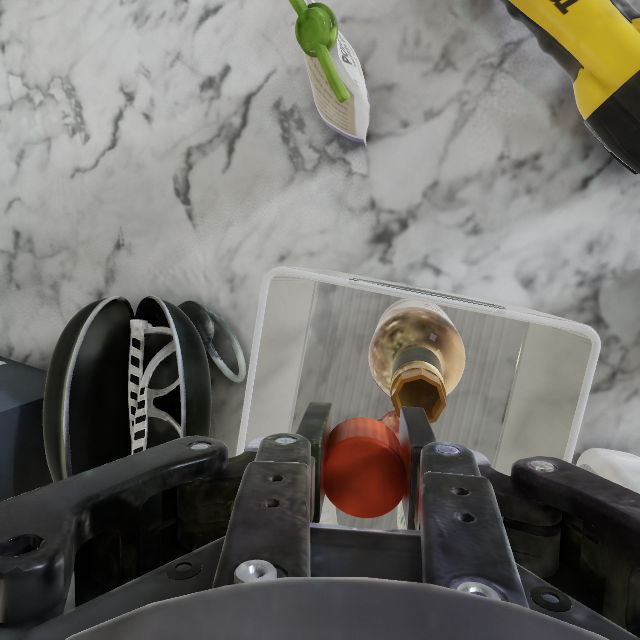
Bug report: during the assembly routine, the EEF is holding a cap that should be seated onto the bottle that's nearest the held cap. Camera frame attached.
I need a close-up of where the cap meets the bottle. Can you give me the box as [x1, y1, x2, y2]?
[260, 320, 490, 550]
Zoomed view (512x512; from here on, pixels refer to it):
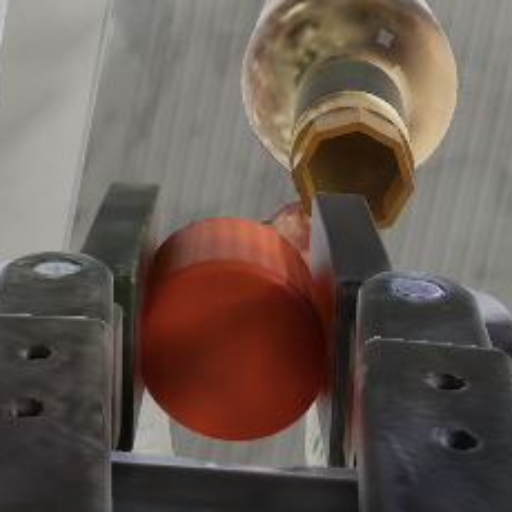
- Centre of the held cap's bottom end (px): (229, 297)
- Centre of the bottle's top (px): (352, 180)
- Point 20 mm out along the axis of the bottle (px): (354, 216)
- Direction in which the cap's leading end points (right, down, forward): [0.07, -0.14, 0.99]
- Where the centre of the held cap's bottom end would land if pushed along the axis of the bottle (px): (247, 225)
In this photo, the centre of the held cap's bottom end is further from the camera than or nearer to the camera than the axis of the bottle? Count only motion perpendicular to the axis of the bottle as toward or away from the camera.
Further
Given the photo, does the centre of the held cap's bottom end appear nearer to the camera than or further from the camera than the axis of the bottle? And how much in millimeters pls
Further, 9.8 mm
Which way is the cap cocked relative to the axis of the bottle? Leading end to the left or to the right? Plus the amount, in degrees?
Left, 6.1°
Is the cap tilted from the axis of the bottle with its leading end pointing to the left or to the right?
Left
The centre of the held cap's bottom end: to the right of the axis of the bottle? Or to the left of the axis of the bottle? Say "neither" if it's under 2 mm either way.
Left
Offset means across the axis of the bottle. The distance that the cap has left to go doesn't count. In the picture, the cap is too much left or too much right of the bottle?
Too much left
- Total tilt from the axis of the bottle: 6.2°
